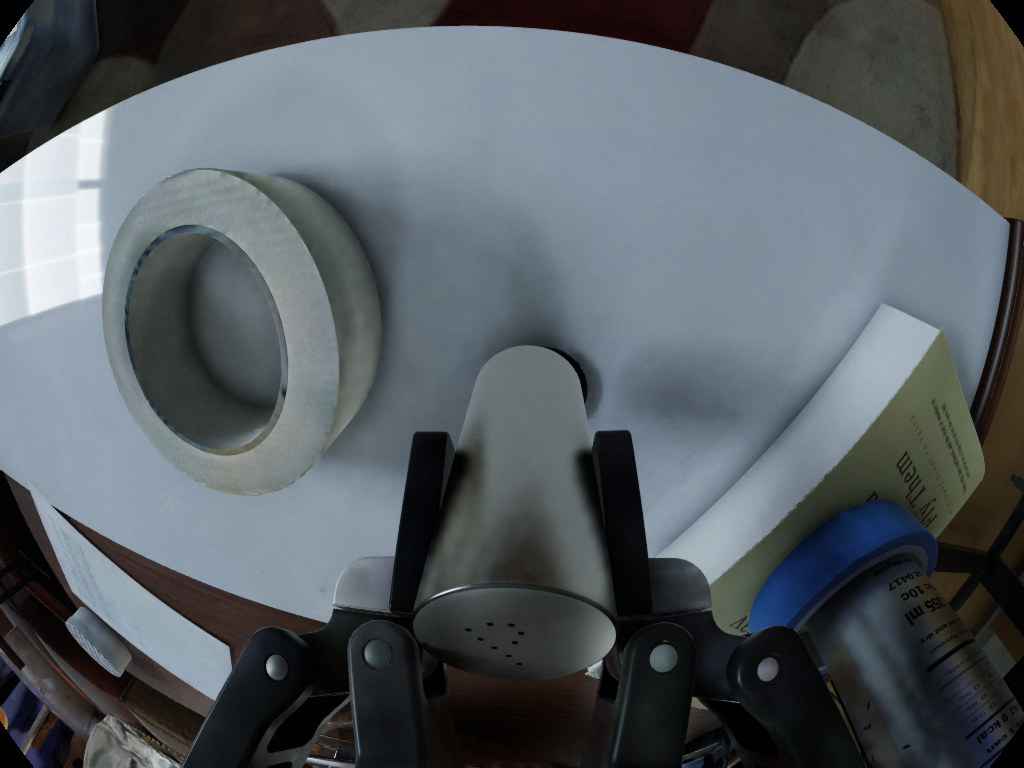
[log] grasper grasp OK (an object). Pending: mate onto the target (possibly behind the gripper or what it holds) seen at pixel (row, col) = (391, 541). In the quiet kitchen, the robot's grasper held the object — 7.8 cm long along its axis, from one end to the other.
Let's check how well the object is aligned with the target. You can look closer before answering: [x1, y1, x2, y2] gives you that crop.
[270, 170, 750, 650]
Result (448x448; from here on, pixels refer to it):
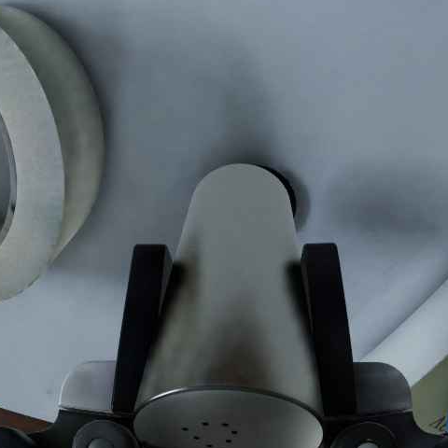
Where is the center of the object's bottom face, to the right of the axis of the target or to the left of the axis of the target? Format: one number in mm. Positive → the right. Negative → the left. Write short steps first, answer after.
Leading end at [240, 210], target at [253, 206]
Gap along the axis ≈ 22.5 mm
Pushed straight on, it lands at [241, 186]
Its miss has a component of 11.4 px to the left
Scale that way ≈ 2.69 px/mm
Offset = 11.4 / 2.69 = 4.2 mm
=> -4.2
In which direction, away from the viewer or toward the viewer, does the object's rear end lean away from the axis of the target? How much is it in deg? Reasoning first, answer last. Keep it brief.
If it were straight, the object would be seen about 22° from end-on
It's seen about 29° from end-on
Its rear end leans 29 - 22 = 7° away from the viewer, so its leading end points toward the viewer
=> 7° away
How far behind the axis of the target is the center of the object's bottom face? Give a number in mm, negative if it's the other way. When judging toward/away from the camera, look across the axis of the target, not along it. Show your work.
Leading end at [240, 210], target at [253, 206]
Gap along the axis ≈ 22.5 mm
Pushed straight on, it lands at [241, 186]
Its miss has a component of 20.1 px toward the viewer
Scale that way ≈ 2.52 px/mm
Offset = 20.1 / 2.52 = 8.0 mm
=> -8.0
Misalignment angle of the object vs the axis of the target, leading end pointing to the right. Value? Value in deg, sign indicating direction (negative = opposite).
1
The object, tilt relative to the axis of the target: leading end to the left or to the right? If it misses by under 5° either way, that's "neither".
neither
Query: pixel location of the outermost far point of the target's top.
[253, 246]
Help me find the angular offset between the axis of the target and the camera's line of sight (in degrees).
22
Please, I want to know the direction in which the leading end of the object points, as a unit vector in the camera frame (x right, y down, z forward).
[0.06, -0.46, 0.89]
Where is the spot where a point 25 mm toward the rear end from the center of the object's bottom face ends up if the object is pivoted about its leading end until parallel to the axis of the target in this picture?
[239, 246]
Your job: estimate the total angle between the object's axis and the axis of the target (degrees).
7
